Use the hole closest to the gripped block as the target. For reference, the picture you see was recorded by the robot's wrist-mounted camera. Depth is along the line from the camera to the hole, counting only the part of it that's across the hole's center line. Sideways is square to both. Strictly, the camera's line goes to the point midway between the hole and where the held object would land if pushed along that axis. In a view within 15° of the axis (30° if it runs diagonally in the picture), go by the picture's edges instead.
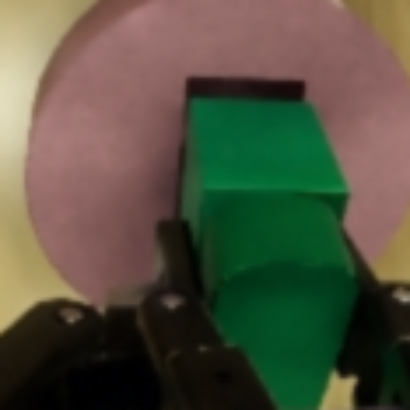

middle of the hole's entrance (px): (233,185)
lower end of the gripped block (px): (239,202)
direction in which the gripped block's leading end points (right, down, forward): [-0.03, -0.60, 0.80]
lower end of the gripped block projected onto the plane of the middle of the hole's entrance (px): (234,191)
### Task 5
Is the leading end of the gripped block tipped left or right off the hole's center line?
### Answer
right
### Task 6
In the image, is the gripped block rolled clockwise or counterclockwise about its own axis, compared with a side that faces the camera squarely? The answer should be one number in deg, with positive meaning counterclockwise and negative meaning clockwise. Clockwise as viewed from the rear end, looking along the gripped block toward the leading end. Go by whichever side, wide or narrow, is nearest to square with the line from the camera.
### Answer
-15
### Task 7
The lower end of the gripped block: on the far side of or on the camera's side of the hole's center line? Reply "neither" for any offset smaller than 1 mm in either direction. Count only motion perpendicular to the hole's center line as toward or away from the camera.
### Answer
far side
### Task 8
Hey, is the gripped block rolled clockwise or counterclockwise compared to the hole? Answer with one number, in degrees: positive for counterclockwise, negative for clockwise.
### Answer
2
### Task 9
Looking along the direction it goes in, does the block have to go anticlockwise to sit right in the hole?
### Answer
No
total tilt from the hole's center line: 6°
